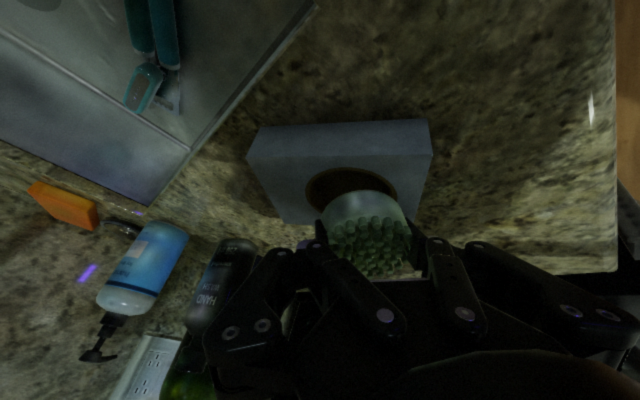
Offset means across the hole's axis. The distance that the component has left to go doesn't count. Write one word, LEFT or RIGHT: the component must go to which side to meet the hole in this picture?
LEFT
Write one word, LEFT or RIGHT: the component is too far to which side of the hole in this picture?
RIGHT
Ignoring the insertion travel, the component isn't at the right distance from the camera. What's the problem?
It's too far from the camera.
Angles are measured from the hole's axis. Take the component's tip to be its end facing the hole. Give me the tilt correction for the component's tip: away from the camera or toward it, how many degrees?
Toward the camera, 12°
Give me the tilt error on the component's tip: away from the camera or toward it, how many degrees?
Away from the camera, 12°
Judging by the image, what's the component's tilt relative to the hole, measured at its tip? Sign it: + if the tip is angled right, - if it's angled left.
-12°
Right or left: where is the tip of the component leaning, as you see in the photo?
left
